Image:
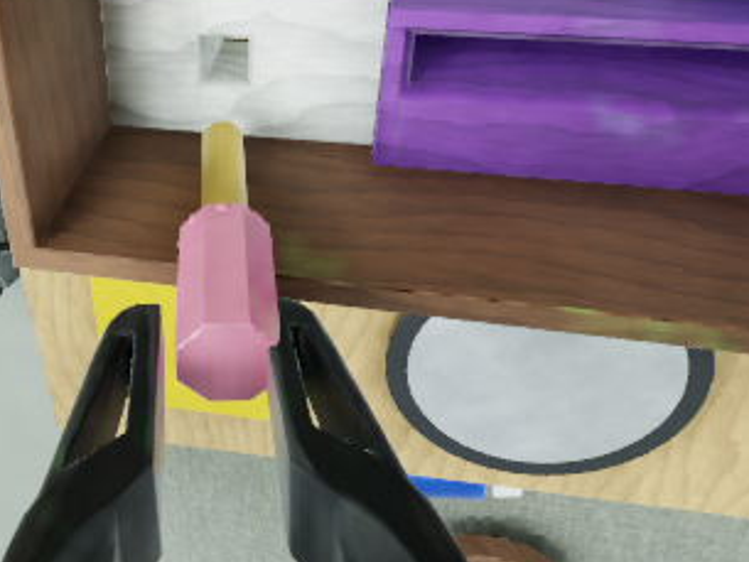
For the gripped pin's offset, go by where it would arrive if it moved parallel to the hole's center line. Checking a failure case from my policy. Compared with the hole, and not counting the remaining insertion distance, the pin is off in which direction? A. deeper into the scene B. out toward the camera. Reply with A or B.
A
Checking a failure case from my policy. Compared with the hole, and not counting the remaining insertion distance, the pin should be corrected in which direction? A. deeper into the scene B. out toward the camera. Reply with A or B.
B
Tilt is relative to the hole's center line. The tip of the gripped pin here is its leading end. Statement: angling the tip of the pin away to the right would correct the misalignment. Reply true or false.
true
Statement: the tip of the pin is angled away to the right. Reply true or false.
false
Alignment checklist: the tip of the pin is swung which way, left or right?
left
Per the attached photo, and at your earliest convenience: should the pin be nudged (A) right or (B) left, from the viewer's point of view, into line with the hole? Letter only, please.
B
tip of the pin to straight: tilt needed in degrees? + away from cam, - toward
-5°
